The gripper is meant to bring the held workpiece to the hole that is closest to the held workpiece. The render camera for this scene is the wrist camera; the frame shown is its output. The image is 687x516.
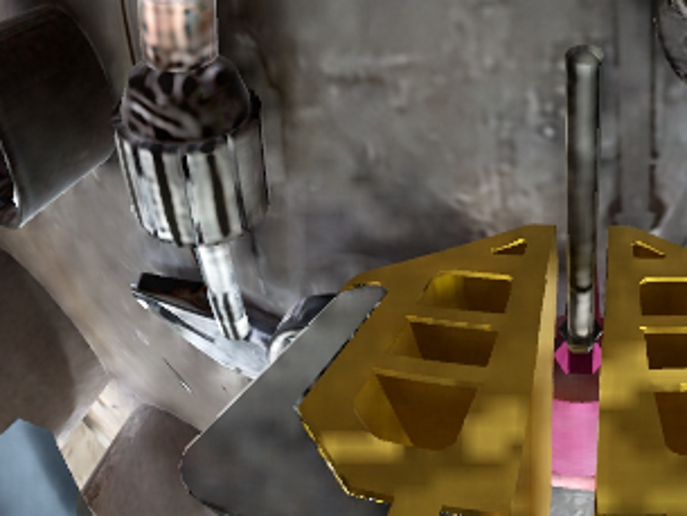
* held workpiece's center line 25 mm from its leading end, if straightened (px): (581, 252)
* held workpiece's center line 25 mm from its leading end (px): (581, 271)
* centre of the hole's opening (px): (580, 355)
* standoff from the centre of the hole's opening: 5.1 mm
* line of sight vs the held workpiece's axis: 29.3°
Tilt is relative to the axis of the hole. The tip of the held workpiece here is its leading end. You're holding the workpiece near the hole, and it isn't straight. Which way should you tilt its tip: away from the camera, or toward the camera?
toward
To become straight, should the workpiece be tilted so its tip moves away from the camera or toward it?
It should be tilted so its tip moves toward the camera.
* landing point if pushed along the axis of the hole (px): (580, 354)
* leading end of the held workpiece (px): (580, 339)
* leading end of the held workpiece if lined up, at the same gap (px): (580, 341)
